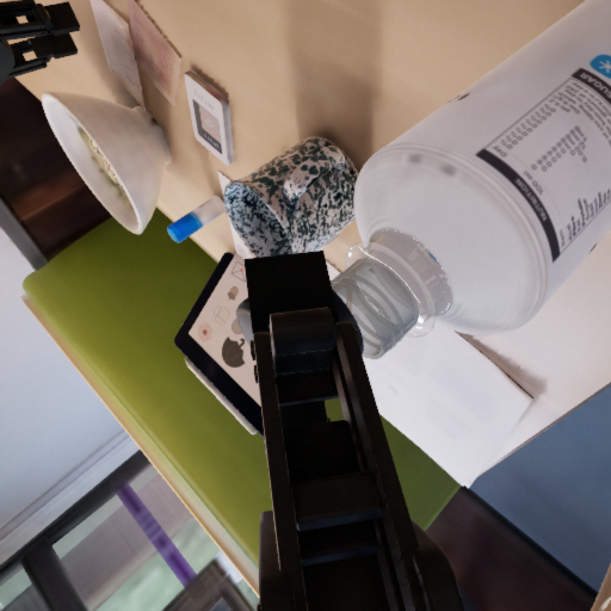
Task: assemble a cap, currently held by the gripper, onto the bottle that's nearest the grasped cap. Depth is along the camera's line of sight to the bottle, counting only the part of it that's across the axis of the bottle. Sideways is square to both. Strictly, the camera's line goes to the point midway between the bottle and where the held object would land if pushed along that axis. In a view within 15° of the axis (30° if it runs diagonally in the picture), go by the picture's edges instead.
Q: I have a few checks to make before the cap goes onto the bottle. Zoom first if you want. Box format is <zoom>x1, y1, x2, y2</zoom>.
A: <zoom>230, 170, 460, 400</zoom>
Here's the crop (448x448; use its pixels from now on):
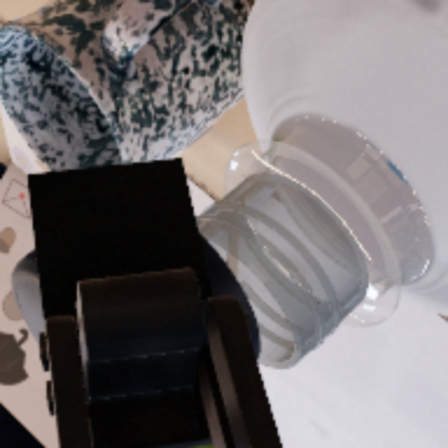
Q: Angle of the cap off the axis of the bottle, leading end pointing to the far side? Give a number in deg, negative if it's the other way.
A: 0
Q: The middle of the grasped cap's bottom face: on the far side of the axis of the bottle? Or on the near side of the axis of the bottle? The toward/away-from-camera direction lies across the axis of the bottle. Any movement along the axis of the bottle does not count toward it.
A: near side
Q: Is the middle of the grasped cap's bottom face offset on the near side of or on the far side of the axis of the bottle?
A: near side
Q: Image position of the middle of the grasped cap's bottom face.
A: (178, 279)
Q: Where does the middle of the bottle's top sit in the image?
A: (231, 303)
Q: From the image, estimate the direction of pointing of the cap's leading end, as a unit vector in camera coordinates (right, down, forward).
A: [0.72, -0.59, 0.37]
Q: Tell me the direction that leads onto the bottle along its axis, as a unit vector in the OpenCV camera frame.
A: [0.71, -0.59, 0.37]
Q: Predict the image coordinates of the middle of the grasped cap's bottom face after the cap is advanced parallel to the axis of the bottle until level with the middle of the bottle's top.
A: (204, 257)
